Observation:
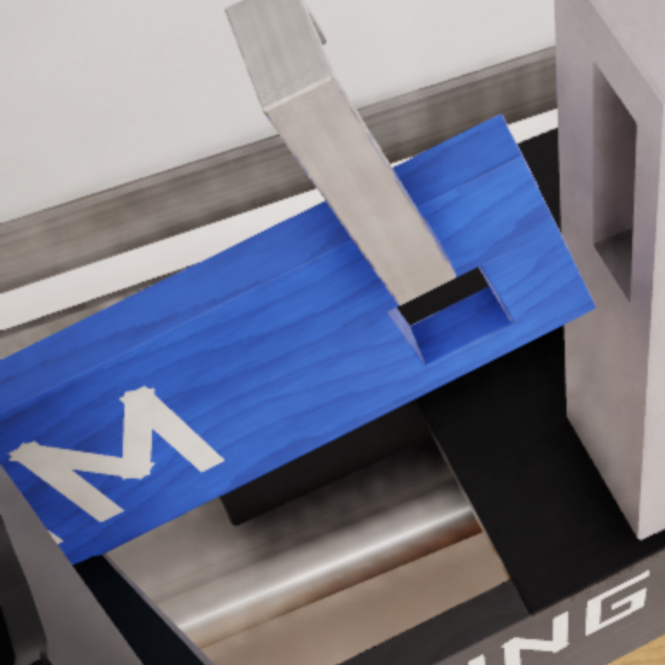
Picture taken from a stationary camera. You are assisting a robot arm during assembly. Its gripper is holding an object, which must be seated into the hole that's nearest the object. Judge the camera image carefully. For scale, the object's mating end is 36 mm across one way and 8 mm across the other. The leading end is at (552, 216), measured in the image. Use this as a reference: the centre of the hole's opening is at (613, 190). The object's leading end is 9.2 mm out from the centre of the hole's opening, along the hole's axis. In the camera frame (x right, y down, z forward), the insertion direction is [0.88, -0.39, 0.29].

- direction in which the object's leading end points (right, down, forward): [0.89, -0.45, 0.04]

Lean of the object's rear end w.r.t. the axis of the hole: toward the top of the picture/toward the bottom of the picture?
down
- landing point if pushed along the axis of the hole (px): (613, 191)

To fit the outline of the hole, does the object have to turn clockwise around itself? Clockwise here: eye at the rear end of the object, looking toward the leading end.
yes
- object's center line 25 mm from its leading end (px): (381, 301)
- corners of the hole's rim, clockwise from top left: (593, 59), (637, 123), (630, 303), (593, 245)
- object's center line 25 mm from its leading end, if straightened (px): (376, 288)
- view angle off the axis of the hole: 73 deg

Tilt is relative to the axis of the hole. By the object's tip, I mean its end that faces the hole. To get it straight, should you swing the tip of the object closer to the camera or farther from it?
farther

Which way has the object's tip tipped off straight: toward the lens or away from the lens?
Toward the lens, by 14°.
